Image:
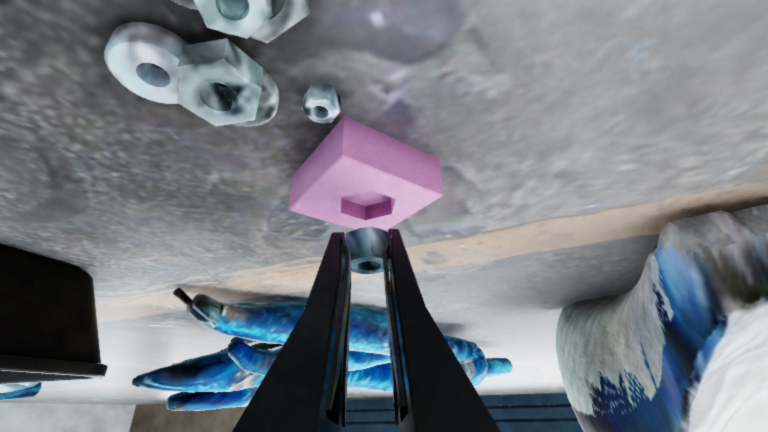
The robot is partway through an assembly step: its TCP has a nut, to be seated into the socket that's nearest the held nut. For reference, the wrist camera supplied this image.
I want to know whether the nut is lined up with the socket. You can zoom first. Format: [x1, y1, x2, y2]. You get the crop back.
[290, 150, 430, 290]
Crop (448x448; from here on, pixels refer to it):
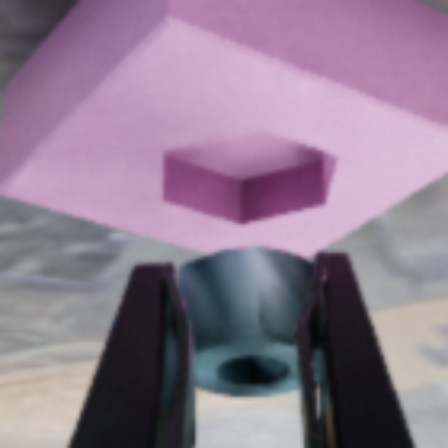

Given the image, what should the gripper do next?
Swing the nut's back end 3 degrees further from the camera, pivoting on its leading end. Move the nut 3.2 mm further from the camera. Then guide it straight in.

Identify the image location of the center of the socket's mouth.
x=248, y=179

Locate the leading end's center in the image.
x=251, y=279

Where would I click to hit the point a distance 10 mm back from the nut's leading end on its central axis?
x=252, y=362

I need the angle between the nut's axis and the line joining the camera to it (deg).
63 degrees

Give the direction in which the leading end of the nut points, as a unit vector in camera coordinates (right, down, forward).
[-0.04, -0.86, 0.51]

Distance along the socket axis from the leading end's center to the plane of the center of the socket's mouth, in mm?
14.6 mm

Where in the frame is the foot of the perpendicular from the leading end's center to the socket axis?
x=247, y=291

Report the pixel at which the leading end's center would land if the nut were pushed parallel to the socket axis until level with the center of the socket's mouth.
x=251, y=166

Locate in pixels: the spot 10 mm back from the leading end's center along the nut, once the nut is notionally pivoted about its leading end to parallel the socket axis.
x=251, y=363
